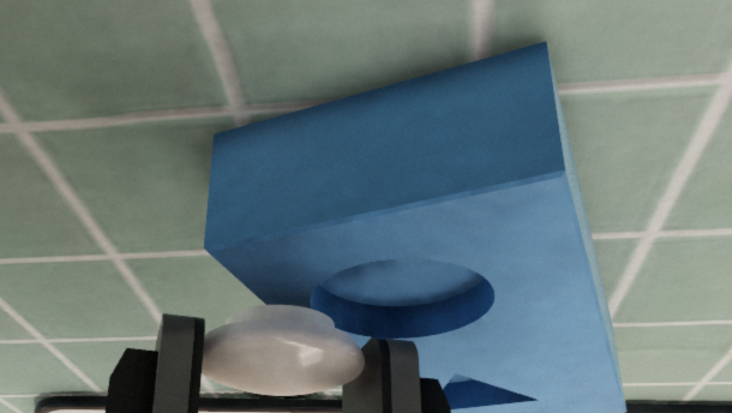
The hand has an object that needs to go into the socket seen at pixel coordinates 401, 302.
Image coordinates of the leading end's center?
(280, 325)

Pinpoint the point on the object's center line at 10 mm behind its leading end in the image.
(278, 379)

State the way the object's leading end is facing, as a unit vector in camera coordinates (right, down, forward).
[0.02, -0.92, 0.38]

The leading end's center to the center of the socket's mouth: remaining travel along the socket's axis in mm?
5.4 mm

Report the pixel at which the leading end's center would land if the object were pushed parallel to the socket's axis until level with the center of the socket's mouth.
(281, 297)

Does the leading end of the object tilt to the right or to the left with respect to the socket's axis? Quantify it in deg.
0°

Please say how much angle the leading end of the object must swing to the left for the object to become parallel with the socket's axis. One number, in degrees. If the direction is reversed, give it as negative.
0

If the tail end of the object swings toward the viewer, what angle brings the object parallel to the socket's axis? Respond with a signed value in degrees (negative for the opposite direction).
+3

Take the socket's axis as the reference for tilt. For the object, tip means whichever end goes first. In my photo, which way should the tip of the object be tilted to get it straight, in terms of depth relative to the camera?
Away from the camera

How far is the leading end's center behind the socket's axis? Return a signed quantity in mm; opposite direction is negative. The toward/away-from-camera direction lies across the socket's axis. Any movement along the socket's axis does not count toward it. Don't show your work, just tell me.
-2.0

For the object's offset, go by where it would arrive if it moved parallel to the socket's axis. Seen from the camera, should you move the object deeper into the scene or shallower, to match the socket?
Deeper

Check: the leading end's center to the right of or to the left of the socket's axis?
Left

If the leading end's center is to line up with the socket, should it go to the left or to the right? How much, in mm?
21.6 mm right
